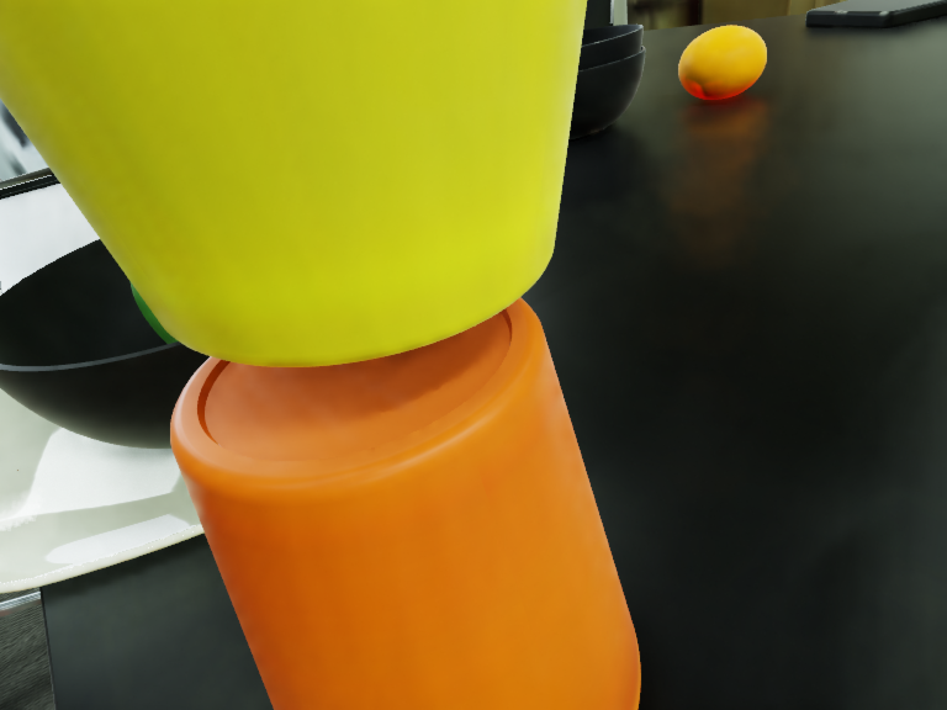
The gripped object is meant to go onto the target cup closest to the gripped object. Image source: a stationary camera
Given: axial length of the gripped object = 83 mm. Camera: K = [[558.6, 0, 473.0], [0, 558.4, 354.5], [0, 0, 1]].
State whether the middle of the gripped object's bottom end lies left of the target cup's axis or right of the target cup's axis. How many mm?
right, 4.7 mm

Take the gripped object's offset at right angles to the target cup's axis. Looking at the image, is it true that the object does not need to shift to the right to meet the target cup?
Yes

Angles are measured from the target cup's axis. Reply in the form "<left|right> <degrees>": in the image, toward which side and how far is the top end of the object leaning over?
right 4

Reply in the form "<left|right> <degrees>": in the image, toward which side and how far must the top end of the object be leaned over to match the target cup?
left 4

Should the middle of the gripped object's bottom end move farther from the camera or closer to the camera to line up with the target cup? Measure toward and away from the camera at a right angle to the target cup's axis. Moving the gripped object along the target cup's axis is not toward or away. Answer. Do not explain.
closer

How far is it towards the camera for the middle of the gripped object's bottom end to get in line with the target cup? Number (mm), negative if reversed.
4.4

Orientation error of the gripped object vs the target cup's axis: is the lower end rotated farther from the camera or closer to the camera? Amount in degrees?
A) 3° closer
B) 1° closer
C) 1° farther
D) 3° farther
D

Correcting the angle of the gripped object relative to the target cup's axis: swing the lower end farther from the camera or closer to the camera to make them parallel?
closer
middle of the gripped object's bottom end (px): (363, 262)
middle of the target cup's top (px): (357, 349)
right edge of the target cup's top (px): (527, 297)
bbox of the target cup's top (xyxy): [165, 269, 540, 484]
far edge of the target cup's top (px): (339, 282)
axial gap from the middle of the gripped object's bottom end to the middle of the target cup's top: 11.1 mm
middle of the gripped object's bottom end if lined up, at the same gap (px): (334, 282)
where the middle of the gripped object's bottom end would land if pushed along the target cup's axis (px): (383, 327)
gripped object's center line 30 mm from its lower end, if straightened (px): (291, 26)
